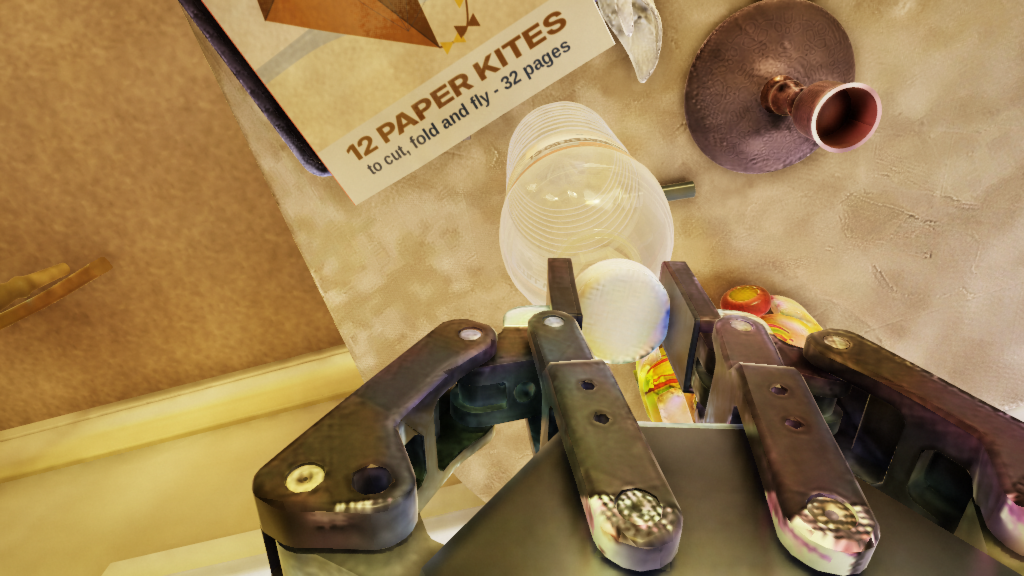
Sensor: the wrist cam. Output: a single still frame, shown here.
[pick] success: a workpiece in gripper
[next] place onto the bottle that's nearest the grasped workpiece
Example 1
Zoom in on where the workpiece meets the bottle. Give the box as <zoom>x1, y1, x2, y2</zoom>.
<zoom>530, 220, 700, 390</zoom>
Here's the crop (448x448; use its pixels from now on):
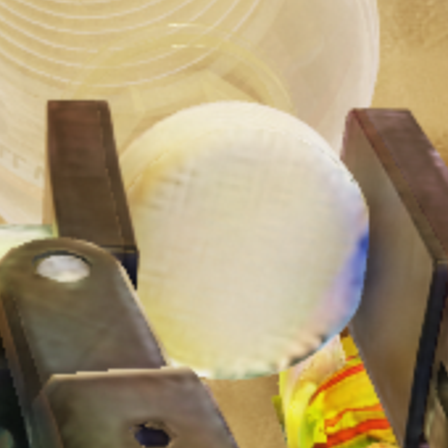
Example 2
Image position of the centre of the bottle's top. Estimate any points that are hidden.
[189, 187]
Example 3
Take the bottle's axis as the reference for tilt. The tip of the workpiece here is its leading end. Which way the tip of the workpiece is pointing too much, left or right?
It points too much to the left.
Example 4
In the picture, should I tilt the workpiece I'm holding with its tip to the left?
No
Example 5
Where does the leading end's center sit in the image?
[224, 227]
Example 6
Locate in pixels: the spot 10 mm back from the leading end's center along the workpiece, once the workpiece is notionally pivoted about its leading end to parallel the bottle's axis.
[238, 271]
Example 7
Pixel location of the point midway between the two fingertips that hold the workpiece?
[220, 183]
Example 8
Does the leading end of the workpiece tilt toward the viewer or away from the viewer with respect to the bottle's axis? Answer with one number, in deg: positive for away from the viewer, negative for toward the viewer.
8.7
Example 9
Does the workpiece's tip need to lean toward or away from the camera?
It needs to lean toward the camera.
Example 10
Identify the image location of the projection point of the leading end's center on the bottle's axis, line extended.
[199, 220]
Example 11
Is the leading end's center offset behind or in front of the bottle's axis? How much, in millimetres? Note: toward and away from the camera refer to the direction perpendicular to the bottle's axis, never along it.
2 mm behind
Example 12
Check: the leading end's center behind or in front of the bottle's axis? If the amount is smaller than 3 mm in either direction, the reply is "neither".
neither
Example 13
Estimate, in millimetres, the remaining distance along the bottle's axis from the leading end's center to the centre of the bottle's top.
8 mm
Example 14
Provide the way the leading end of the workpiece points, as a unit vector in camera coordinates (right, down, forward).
[0.01, -0.29, 0.96]
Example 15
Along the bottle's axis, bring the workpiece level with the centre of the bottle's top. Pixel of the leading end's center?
[213, 194]
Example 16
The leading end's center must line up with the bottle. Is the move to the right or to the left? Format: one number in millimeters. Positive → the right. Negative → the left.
-2
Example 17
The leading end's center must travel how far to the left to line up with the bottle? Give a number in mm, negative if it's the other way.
2
